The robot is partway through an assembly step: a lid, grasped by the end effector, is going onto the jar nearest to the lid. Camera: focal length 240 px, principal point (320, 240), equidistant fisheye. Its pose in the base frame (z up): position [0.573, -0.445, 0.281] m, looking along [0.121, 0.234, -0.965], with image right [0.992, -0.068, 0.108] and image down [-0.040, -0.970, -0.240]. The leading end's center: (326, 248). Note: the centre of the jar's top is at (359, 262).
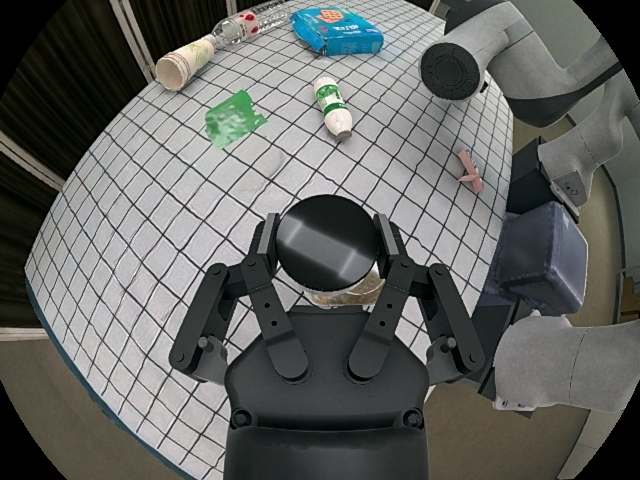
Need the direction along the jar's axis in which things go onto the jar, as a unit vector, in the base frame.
[0.00, 0.00, -1.00]
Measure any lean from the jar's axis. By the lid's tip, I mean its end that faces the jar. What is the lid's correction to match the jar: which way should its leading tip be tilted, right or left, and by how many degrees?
Left, 6 degrees
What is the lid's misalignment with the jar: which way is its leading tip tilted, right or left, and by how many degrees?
Right, 6 degrees
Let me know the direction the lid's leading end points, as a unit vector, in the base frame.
[0.10, -0.15, -0.98]
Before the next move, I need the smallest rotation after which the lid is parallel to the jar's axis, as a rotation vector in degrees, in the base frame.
[8, 6, 0]
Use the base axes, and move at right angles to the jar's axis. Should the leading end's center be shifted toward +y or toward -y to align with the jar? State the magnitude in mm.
5.6 mm -y
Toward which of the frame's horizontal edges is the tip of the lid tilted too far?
Toward the bottom edge
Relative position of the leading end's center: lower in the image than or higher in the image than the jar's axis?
higher
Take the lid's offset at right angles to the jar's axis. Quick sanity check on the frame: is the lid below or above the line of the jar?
Above
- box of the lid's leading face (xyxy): [279, 207, 373, 295]
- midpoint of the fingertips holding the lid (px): (327, 224)
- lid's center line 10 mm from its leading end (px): (327, 243)
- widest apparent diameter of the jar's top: 63 px
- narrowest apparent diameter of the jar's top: 60 px
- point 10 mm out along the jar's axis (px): (363, 260)
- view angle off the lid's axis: 20°
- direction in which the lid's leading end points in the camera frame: [0.00, 0.37, 0.93]
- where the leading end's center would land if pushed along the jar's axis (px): (320, 257)
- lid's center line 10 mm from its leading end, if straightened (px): (328, 245)
